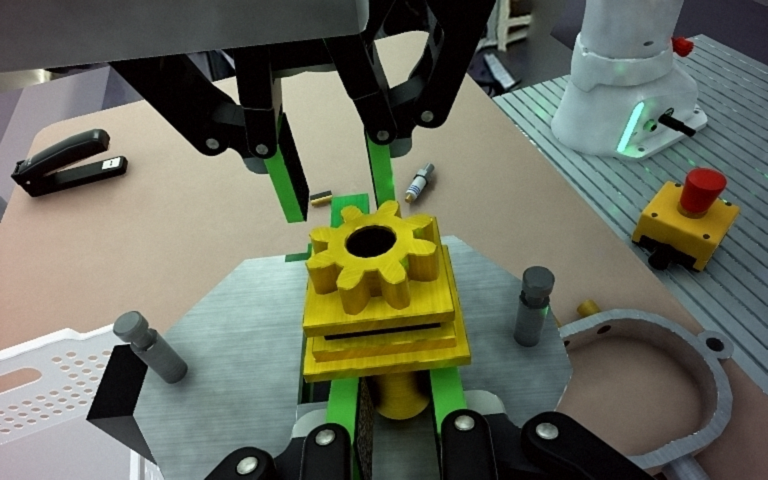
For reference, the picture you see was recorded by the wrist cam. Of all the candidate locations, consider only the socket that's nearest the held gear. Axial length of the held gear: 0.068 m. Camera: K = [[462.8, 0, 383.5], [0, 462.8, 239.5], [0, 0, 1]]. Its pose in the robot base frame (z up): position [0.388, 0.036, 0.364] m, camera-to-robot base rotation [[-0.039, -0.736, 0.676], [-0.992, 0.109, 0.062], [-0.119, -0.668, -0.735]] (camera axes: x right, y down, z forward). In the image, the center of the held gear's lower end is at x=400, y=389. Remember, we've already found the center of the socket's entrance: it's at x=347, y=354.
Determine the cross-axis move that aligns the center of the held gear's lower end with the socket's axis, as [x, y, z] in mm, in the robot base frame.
[20.7, 20.6, 0.0]
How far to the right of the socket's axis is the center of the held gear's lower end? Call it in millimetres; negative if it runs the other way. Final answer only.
+14.9
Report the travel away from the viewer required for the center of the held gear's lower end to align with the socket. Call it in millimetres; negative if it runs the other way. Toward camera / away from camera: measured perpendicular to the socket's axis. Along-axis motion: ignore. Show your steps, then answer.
Lower end at x=400, y=389, socket at x=347, y=354
Gap along the axis ≈ 9.4 mm
Pushed straight in, it lands at x=403, y=400
Its miss has a component of 62.0 px toward the viewer
Scale that way ≈ 2.47 px/mm
Offset = 62.0 / 2.47 = 25.1 mm
So: +25.1
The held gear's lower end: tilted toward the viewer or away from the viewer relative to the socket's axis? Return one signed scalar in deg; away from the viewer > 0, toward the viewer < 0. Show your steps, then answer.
If it were straight, the held gear would be seen about 25° from end-on
It's seen about 32° from end-on
Its upper end leans 32 - 25 = 7° away from the viewer, so its lower end points toward the viewer
So: -7
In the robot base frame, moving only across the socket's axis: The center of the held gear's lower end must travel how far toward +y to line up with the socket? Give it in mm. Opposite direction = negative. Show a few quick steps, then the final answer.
Move to the right ≈ -14.9 mm, along [0.24, -0.97, 0.00]
Move away from the viewer ≈ 25.1 mm, along [0.97, 0.24, 0.00]
y: -14.9 × -0.97 + 25.1 × 0.24 = 20.5 mm
So: +20.5
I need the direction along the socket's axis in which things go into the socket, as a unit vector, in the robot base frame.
[0.00, 0.00, -1.00]
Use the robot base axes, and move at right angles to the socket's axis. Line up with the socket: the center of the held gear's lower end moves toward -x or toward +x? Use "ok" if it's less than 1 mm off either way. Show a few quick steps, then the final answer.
Move to the right ≈ -14.9 mm, along [0.24, -0.97, 0.00]
Move away from the viewer ≈ 25.1 mm, along [0.97, 0.24, 0.00]
x: -14.9 × 0.24 + 25.1 × 0.97 = 20.8 mm
So: +x
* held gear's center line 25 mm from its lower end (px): x=391, y=345
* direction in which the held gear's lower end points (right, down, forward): [0.13, 0.76, 0.64]
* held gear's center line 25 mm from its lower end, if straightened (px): x=392, y=354
